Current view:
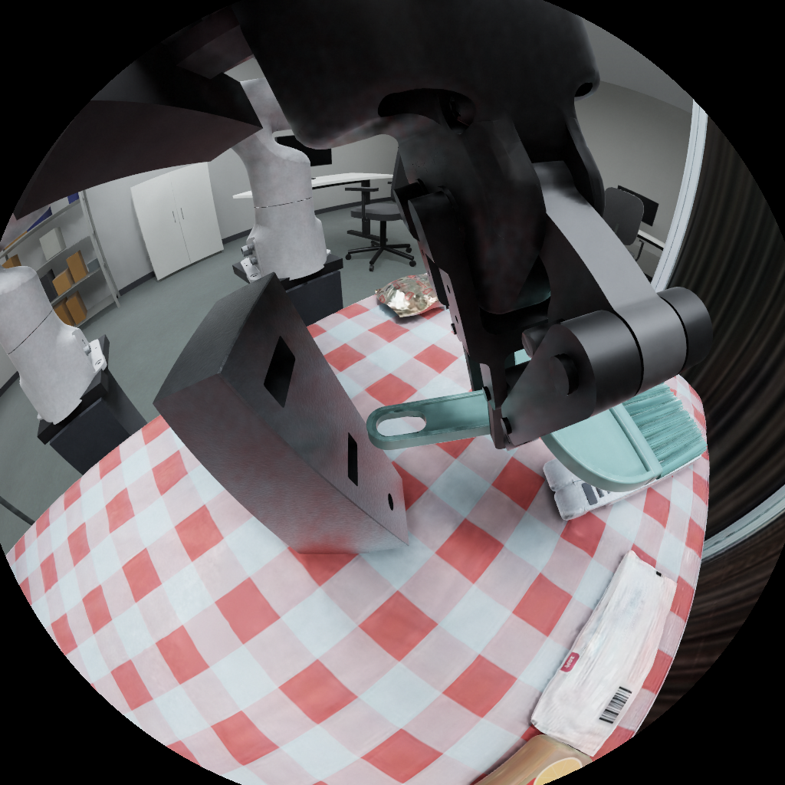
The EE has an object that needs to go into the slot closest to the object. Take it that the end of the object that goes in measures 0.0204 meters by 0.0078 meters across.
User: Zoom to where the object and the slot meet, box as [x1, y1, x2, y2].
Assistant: [300, 290, 570, 560]
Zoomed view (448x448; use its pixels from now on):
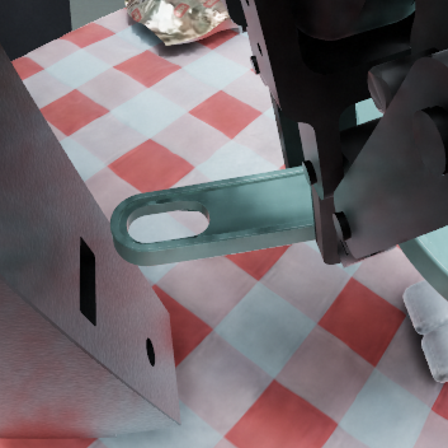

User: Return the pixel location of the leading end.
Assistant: (111, 233)

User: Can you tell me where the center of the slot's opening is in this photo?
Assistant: (88, 281)

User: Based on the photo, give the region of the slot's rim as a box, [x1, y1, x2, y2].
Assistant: [79, 235, 96, 327]

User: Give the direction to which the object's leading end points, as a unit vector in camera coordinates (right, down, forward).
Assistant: [-0.99, 0.14, -0.05]

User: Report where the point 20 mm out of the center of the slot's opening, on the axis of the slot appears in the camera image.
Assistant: (156, 266)

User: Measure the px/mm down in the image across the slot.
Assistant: 3.6

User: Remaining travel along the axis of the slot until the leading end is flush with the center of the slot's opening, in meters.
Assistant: 0.0103 m

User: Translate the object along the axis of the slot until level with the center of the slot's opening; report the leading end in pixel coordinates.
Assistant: (76, 242)

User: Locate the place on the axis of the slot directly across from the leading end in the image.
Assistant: (122, 273)

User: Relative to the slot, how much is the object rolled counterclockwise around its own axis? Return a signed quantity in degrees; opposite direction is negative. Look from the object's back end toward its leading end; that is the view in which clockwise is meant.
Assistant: -1

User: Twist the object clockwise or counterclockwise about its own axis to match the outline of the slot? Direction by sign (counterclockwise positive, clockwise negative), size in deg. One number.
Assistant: +1

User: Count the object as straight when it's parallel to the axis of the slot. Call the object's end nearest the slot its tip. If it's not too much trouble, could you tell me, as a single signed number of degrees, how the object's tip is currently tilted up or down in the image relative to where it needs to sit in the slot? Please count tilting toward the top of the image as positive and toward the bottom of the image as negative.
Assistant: +5°

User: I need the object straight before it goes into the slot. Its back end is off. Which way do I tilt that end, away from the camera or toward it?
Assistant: Toward the camera.

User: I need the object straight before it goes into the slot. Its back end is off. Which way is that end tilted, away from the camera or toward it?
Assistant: Away from the camera.
